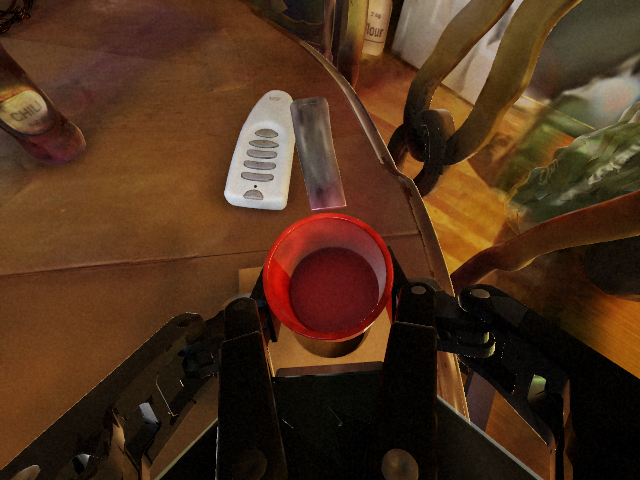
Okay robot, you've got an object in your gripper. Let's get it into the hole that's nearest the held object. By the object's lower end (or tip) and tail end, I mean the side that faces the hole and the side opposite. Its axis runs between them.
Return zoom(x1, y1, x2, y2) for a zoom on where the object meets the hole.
zoom(210, 170, 430, 390)
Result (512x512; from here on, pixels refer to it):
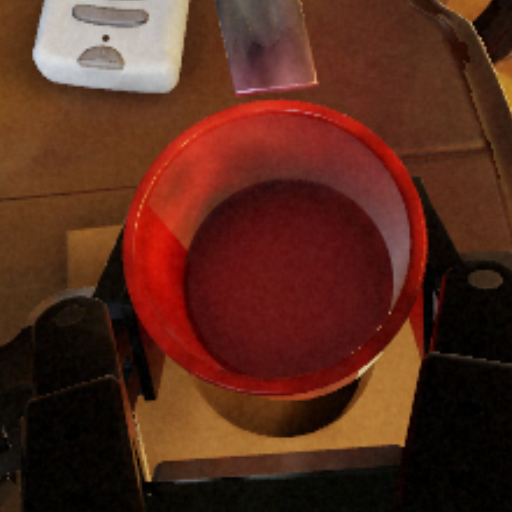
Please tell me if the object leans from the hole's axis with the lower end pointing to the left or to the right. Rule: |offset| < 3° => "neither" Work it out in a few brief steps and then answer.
Lower end at (286, 280)
30 mm back along its center line: (273, 242)
If it were straight, that would be at (301, 231)
The difference has a component of 28.0 px to the left
At about 5.66 px/mm, that's 28.0 / 5.66 = 4.9 mm
Its tail end leans asin(4.9 / 30) = 9° that way, so its lower end points to the right
Answer: right
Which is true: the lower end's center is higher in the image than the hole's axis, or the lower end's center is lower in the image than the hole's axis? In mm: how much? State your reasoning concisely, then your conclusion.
Lower end at (286, 280), hole at (280, 331)
Gap along the axis ≈ 36.3 mm
Pushed straight in, it lands at (274, 318)
Its miss has a component of 12.6 px toward the top of the picture
Scale that way ≈ 3.76 px/mm
Offset = 12.6 / 3.76 = 3.4 mm
Answer: higher, 3.4 mm
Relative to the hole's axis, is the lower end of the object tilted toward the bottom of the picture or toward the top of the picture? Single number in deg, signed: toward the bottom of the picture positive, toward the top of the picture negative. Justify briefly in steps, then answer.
Lower end at (286, 280)
30 mm back along its center line: (273, 242)
If it were straight, that would be at (301, 231)
The difference has a component of 10.5 px toward the bottom of the picture
At about 5.36 px/mm, that's 10.5 / 5.36 = 2.0 mm
Its tail end leans asin(2.0 / 30) = 4° that way, so its lower end points toward the top of the picture
Answer: -4
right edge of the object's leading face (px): (402, 277)
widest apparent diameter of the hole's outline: 200 px
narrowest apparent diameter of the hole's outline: 194 px
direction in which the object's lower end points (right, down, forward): [0.12, 0.39, 0.91]
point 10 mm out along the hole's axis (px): (283, 323)
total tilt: 10°
